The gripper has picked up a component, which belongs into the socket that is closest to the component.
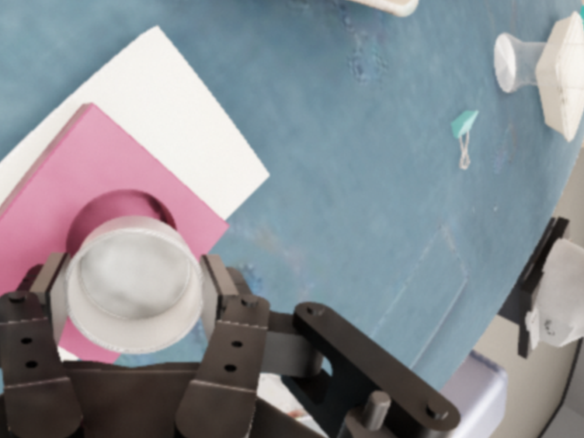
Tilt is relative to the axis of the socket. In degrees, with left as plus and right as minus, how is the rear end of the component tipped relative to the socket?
+16°

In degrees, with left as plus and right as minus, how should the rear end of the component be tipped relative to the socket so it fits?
-16°

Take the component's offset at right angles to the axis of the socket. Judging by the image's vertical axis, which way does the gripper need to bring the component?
Up

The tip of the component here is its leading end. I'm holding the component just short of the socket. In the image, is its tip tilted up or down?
Up

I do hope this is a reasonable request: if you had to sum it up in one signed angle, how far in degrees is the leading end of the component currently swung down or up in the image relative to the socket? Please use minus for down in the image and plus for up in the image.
+3°
